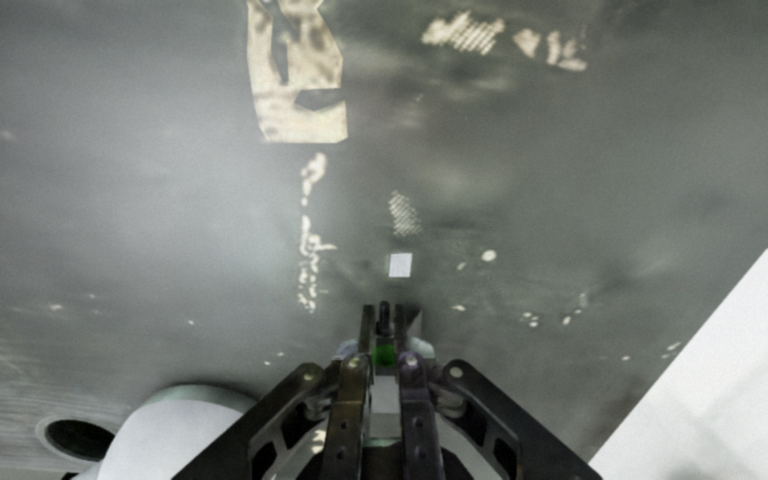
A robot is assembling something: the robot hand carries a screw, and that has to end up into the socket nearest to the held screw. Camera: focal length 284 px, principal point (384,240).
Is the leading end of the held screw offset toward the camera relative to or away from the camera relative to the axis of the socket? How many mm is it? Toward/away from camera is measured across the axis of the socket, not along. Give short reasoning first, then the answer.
Leading end at (383,333), socket at (386,355)
Gap along the axis ≈ 15.4 mm
Pushed straight in, it lands at (384,352)
Its miss has a component of 2.9 px away from the camera
Scale that way ≈ 1.29 px/mm
Offset = 2.9 / 1.29 = 2.2 mm
So: away, 2.2 mm
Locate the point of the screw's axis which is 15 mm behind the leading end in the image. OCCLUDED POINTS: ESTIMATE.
(384,312)
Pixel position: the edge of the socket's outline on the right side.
(398,355)
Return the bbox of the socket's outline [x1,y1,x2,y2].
[374, 346, 398, 365]
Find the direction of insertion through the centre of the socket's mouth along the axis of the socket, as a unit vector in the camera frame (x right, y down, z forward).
[0.01, 0.90, 0.44]
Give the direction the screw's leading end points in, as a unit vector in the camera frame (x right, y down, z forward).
[-0.02, 0.93, 0.37]
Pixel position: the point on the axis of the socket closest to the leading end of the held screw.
(386,336)
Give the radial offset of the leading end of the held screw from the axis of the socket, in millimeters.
2.8 mm
